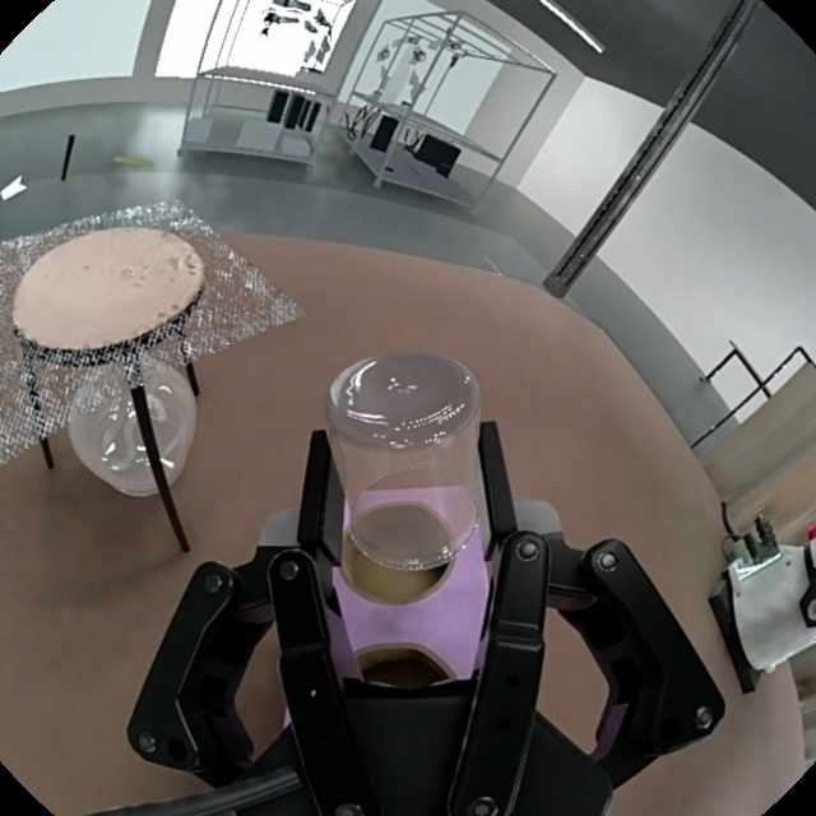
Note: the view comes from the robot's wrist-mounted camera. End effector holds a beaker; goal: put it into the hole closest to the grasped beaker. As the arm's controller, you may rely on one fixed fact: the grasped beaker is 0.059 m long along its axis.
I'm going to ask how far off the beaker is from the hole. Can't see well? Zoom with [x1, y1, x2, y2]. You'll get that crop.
[220, 320, 620, 720]
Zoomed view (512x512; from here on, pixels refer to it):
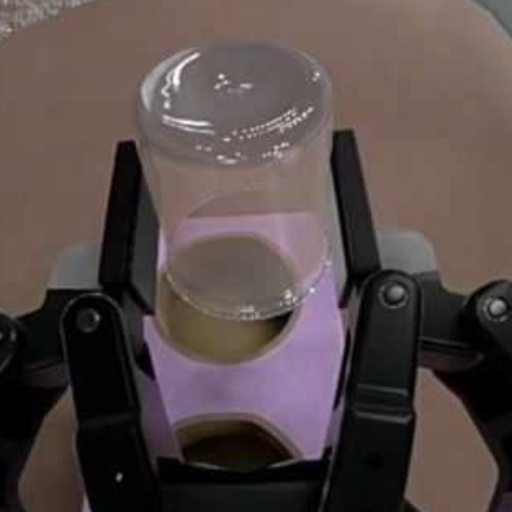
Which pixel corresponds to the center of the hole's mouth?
(225, 292)
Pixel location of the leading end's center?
(248, 246)
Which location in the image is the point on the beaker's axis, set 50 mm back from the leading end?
(233, 111)
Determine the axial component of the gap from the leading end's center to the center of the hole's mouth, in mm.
34.1 mm
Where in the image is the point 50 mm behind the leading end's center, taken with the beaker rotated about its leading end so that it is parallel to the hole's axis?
(229, 116)
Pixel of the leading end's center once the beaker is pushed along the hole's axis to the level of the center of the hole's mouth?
(256, 299)
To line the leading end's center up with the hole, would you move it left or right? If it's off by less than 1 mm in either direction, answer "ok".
Left
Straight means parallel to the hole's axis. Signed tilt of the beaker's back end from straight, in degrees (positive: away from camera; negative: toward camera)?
+2°
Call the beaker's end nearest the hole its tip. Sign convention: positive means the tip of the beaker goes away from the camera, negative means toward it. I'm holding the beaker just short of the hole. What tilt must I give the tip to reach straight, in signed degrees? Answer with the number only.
2
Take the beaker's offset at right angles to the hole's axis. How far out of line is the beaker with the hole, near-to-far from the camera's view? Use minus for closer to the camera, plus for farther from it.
-5.5 mm
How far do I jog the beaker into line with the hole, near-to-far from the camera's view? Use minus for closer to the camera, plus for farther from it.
+5.5 mm
